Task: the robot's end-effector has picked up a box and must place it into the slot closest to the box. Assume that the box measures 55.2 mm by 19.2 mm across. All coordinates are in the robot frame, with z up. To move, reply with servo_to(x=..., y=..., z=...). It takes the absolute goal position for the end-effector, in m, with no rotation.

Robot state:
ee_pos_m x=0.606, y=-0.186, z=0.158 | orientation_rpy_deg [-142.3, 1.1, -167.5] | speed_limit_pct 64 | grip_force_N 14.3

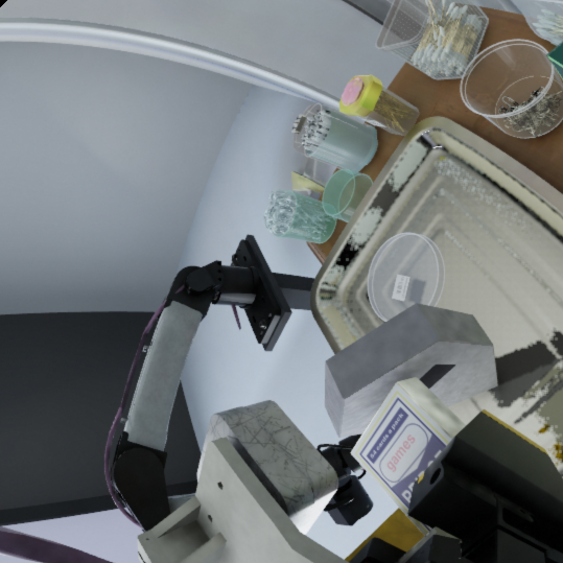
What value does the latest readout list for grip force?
14.3 N
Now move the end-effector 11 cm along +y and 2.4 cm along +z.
servo_to(x=0.606, y=-0.076, z=0.182)
